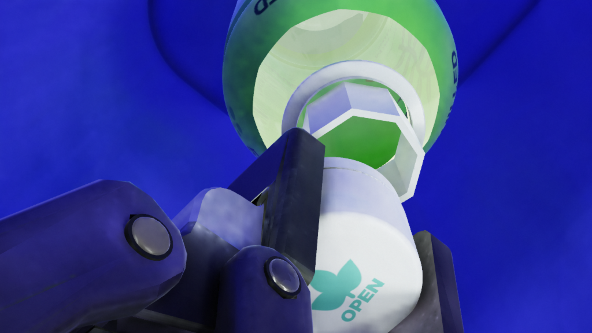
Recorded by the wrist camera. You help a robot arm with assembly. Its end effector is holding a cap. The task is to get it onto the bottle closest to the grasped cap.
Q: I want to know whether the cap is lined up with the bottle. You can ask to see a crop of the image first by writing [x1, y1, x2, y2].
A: [150, 43, 440, 333]
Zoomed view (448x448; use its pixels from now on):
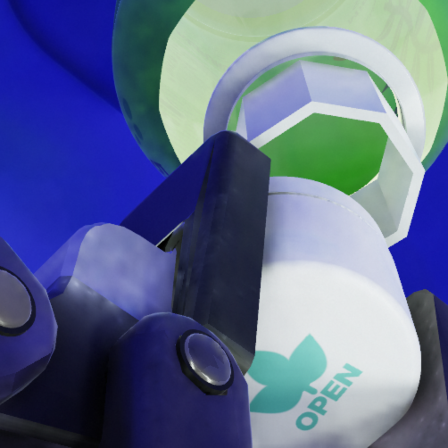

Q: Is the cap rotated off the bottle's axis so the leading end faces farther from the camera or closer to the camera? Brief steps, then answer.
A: Leading end at (275, 279)
20 mm back along its center line: (288, 375)
If it were straight, that would be at (287, 368)
The difference has a component of 7.4 px farther from the camera
At about 7.56 px/mm, that's 7.4 / 7.56 = 1.0 mm
Its tail end leans asin(1.0 / 20) = 3° that way, so its leading end points closer to the camera
=> Closer

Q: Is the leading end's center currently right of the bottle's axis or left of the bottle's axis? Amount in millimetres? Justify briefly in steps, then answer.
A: Leading end at (275, 279), bottle at (329, 190)
Gap along the axis ≈ 4.6 mm
Pushed straight on, it lands at (272, 262)
Its miss has a component of 69.7 px left
Scale that way ≈ 7.71 px/mm
Offset = 69.7 / 7.71 = 9.0 mm
=> Left, 9.0 mm

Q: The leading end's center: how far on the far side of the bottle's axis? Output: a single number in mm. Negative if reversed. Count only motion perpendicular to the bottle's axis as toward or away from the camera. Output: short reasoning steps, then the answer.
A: Leading end at (275, 279), bottle at (329, 190)
Gap along the axis ≈ 4.6 mm
Pushed straight on, it lands at (272, 262)
Its miss has a component of 59.3 px farther from the camera
Scale that way ≈ 6.86 px/mm
Offset = 59.3 / 6.86 = 8.6 mm
=> 8.6

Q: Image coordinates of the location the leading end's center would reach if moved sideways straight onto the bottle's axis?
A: (333, 205)

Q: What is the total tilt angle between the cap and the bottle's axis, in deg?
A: 3°
